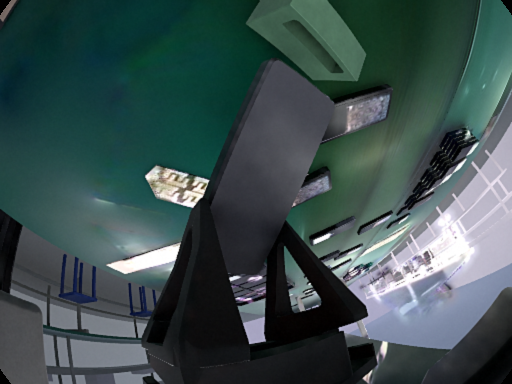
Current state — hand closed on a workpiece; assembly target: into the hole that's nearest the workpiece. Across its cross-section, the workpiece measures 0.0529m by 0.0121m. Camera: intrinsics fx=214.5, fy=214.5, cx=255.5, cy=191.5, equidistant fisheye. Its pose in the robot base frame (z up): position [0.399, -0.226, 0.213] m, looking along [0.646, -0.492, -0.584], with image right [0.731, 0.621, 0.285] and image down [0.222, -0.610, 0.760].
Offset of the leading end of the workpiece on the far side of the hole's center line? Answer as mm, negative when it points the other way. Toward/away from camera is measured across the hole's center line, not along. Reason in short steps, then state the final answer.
Leading end at [304, 81], hole at [316, 49]
Gap along the axis ≈ 27.1 mm
Pushed straight in, it lands at [319, 47]
Its miss has a component of 3.0 px to the near side
Scale that way ≈ 0.83 px/mm
Offset = 3.0 / 0.83 = 3.6 mm
Final answer: -3.6
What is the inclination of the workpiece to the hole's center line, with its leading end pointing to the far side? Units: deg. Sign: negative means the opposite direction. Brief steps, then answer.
If it were straight, the workpiece would be seen about 65° from end-on
It's seen about 67° from end-on
Its back end leans 67 - 65 = 2° to the far side, so its leading end points to the near side
Final answer: -2
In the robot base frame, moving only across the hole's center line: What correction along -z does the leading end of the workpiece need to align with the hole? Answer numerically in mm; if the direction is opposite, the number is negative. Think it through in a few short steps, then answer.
Move right ≈ -1.1 mm, along [0.76, 0.32, 0.56]
Move to the far side ≈ 3.6 mm, along [0.65, -0.38, -0.66]
z: -1.1 × 0.56 + 3.6 × -0.66 = -3.0 mm
Final answer: 3.0
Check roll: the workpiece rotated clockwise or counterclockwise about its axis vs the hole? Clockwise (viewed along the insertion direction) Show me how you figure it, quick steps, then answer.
Across its leading end, its midline runs from [270, 56] to [330, 102]
Matched to the hole, that would run from [274, 55] to [326, 102]
So it's rolled about 8° counterclockwise
Final answer: Counterclockwise
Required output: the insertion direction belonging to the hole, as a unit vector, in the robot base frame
[0.00, 0.87, -0.50]
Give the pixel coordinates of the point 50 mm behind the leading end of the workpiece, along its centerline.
[270, 158]
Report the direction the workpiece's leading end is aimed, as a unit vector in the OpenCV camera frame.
[0.40, -0.90, -0.16]
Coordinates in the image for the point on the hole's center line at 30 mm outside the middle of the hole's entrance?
[299, 86]
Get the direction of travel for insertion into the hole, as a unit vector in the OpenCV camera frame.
[0.40, -0.91, -0.13]
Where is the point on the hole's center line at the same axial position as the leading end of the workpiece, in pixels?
[301, 82]
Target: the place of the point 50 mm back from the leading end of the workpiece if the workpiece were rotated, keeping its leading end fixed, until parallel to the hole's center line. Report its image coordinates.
[270, 158]
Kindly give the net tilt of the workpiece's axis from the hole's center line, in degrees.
1°
